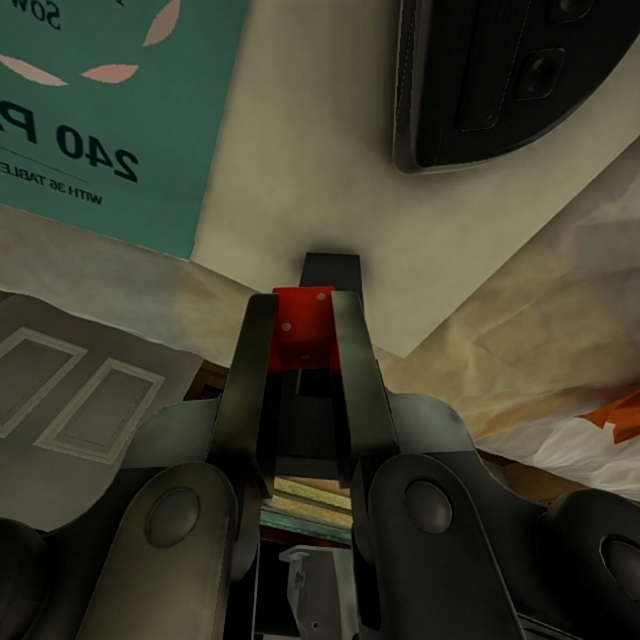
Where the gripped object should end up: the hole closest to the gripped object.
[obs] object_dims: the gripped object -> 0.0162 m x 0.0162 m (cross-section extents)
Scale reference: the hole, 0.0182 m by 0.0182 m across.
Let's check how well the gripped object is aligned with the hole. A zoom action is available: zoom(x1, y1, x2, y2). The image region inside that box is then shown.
zoom(210, 260, 420, 470)
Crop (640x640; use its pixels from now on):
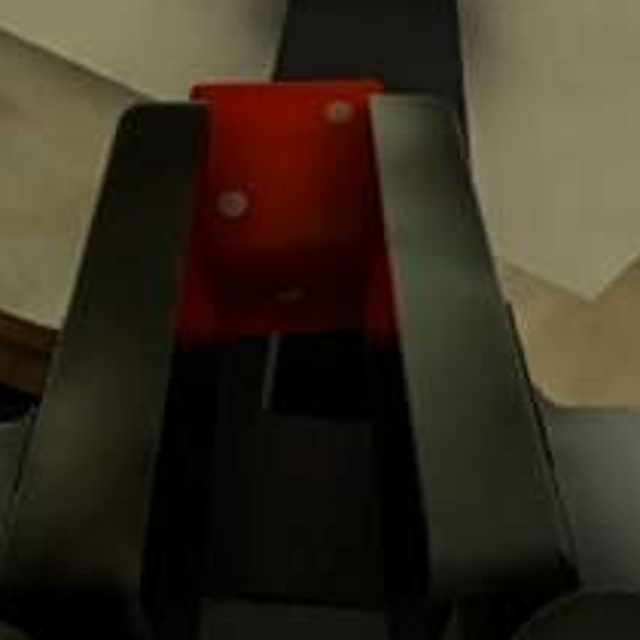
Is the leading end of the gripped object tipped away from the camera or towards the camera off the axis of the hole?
Away
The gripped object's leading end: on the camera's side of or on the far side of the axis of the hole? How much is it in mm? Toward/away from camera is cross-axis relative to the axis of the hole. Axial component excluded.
Camera's side, 3.7 mm
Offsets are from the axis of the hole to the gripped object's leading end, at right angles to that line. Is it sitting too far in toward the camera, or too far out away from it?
Too far in toward the camera
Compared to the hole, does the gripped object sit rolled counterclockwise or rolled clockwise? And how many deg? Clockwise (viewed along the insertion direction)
Counterclockwise, 7°
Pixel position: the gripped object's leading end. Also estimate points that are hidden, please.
(290, 256)
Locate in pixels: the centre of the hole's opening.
(349, 347)
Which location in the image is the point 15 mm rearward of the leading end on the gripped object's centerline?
(288, 164)
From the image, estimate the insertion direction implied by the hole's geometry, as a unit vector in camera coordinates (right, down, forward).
[-0.02, 0.74, 0.67]
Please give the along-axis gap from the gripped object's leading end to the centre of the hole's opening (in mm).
18.9 mm
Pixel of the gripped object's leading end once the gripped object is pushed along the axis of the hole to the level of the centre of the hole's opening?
(293, 374)
